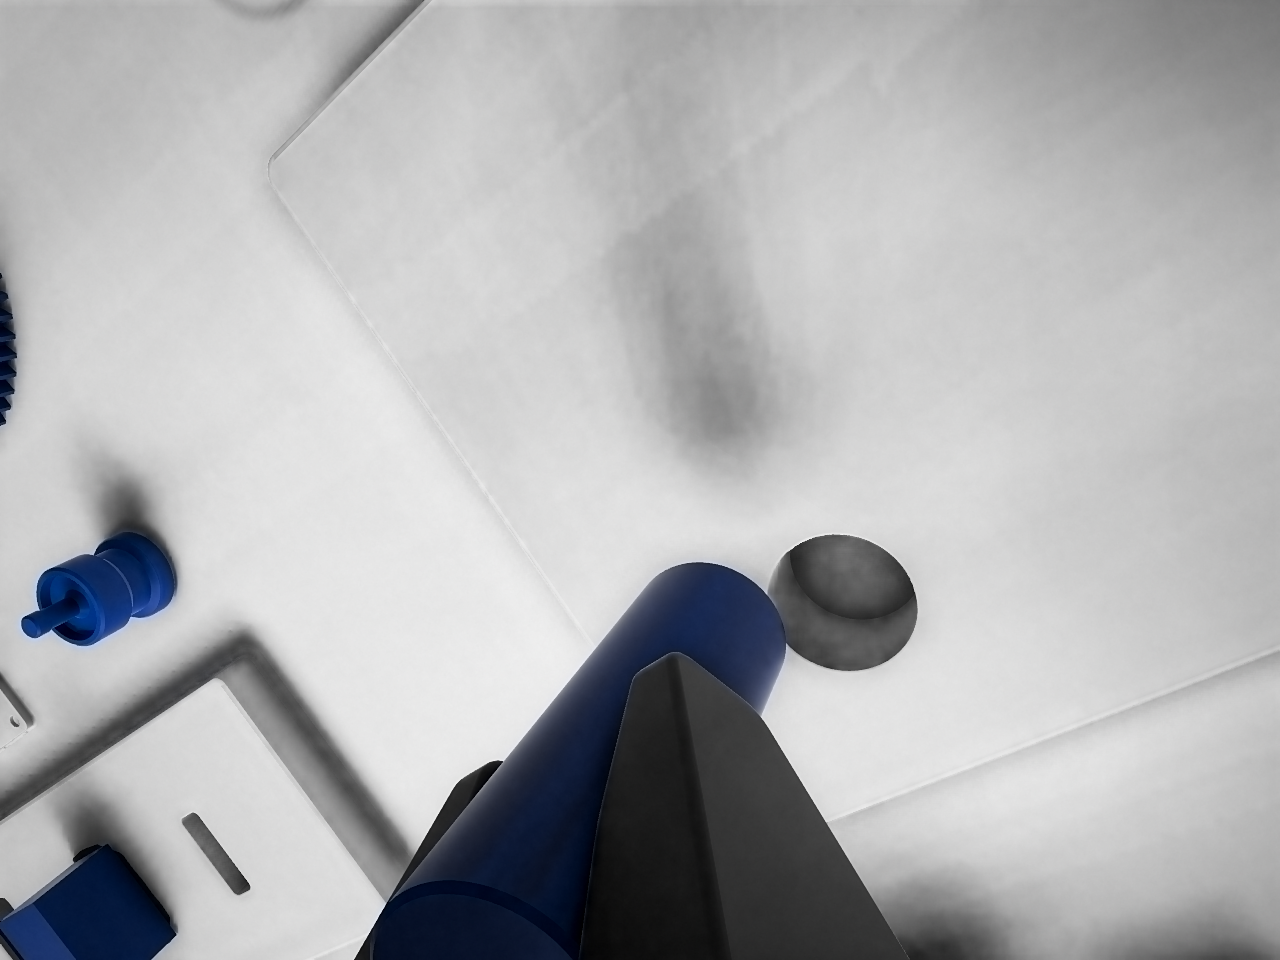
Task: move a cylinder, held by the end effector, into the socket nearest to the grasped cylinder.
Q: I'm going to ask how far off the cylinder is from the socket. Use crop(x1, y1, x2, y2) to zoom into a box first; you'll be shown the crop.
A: crop(260, 220, 1000, 960)
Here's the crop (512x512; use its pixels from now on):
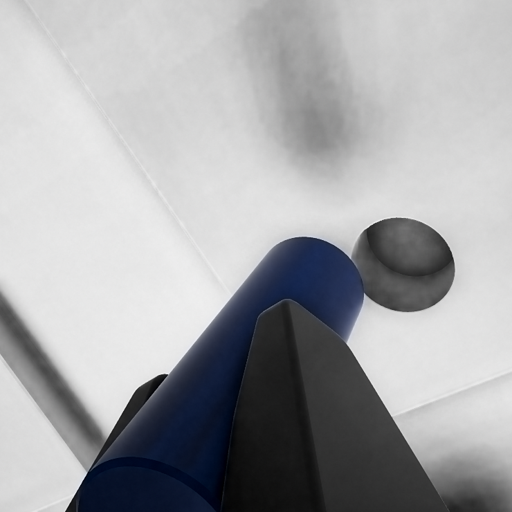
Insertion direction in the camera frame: [0.32, -0.31, 0.90]
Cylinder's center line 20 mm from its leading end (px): (267,357)
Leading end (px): (310,286)
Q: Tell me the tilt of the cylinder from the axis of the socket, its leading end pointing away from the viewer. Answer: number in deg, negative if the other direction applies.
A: 0
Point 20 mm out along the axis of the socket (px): (381,326)
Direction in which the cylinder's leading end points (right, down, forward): [0.33, -0.30, 0.90]
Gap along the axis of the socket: 16 mm
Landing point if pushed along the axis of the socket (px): (335,244)
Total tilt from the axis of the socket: 1°
